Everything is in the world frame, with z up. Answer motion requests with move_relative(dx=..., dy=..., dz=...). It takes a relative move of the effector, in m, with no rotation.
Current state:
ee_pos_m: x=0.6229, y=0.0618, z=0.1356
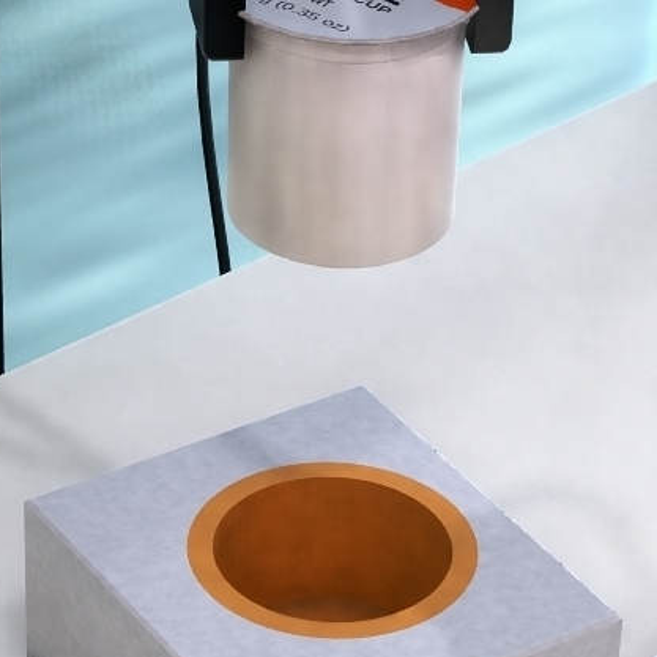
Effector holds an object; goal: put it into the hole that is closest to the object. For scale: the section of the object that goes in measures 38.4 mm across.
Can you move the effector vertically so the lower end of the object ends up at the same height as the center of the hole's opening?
move_relative(dx=0.0000, dy=0.0000, dz=-0.0645)
